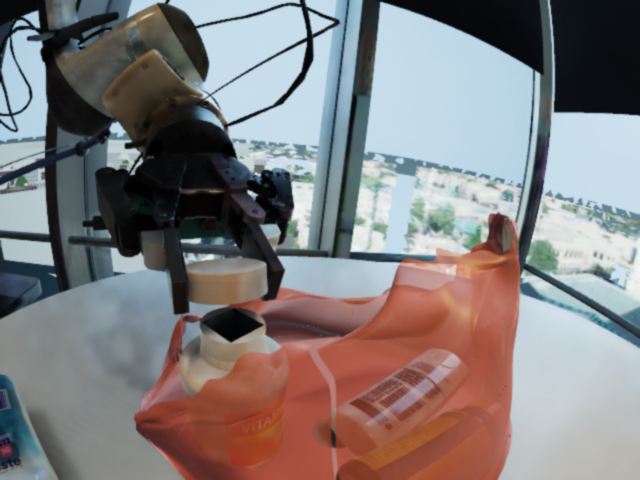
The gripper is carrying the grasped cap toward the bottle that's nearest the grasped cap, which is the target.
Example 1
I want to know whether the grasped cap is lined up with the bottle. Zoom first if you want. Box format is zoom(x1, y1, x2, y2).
zoom(140, 230, 290, 380)
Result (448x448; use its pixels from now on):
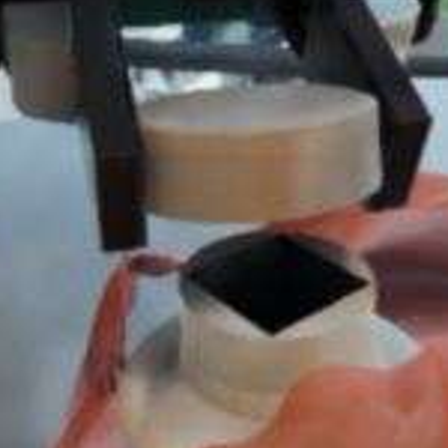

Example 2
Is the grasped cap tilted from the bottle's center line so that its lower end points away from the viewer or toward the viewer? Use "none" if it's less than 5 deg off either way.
Toward

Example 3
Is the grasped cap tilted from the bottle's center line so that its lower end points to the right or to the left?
Right

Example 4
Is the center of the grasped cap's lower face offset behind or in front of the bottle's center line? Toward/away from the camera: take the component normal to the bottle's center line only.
Behind

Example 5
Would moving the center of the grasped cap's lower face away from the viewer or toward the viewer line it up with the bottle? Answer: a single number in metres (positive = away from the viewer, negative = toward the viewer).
-0.0063

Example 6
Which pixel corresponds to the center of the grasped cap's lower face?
[255, 185]

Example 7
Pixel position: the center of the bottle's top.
[276, 279]

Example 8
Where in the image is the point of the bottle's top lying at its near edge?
[279, 339]

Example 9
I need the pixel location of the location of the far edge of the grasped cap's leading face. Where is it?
[258, 156]

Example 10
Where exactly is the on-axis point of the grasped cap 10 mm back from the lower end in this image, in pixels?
[250, 121]

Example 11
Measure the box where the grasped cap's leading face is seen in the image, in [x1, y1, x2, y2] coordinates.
[130, 155, 381, 224]

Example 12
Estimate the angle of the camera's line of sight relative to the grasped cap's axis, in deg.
75 deg

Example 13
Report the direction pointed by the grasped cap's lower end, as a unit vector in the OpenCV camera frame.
[0.02, 1.00, 0.10]

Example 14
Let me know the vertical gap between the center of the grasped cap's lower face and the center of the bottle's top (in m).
0.0133 m

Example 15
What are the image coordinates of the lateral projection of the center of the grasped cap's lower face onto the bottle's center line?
[276, 204]

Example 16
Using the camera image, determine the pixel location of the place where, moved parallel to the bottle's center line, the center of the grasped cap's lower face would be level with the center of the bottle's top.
[256, 258]
